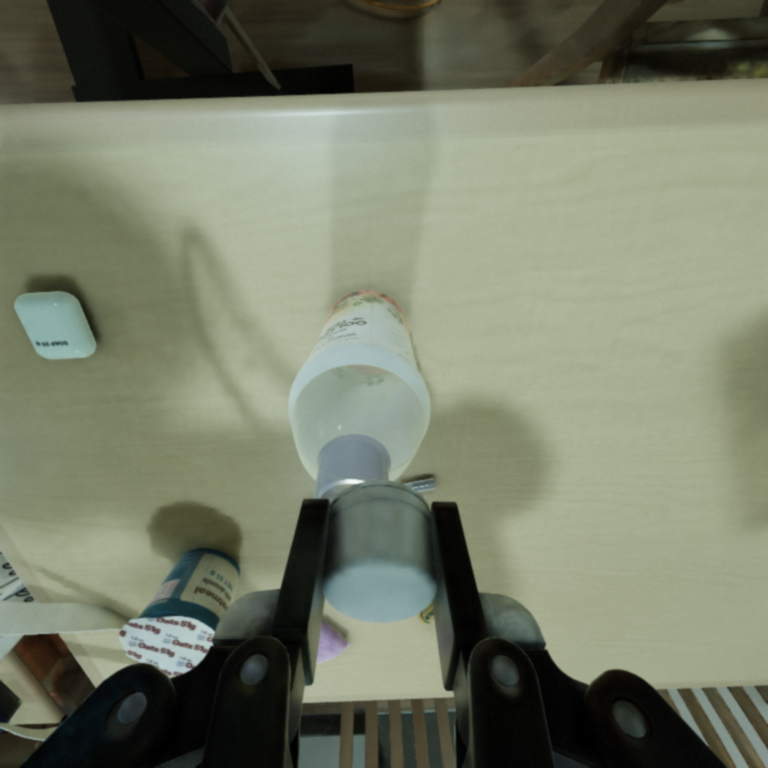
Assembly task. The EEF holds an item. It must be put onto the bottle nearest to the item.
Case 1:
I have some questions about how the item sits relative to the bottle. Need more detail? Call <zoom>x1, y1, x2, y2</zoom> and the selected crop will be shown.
<zoom>250, 390, 500, 640</zoom>
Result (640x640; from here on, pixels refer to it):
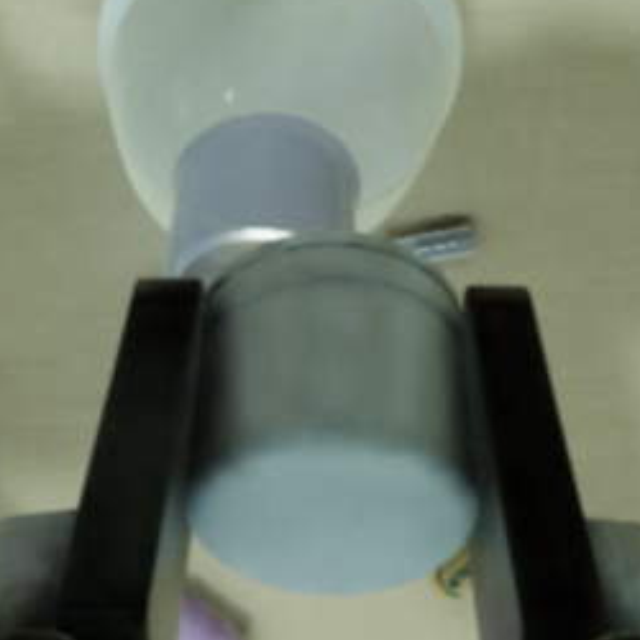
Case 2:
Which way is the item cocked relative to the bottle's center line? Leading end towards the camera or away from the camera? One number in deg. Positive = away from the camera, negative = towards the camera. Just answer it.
-6
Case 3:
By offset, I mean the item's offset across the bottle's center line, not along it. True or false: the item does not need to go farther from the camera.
False
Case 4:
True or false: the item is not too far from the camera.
True
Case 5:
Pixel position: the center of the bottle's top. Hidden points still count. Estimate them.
[260, 307]
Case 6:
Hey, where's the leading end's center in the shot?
[329, 320]
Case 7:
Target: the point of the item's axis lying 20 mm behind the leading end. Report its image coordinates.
[327, 484]
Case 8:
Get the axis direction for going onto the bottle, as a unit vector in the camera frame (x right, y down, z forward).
[-0.02, -0.43, 0.90]
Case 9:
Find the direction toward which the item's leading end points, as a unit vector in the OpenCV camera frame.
[0.00, -0.52, 0.85]
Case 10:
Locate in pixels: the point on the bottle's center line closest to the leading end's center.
[258, 330]
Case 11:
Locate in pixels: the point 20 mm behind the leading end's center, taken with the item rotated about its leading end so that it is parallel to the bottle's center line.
[330, 471]
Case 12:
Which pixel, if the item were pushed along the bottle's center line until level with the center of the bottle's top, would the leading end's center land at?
[329, 298]
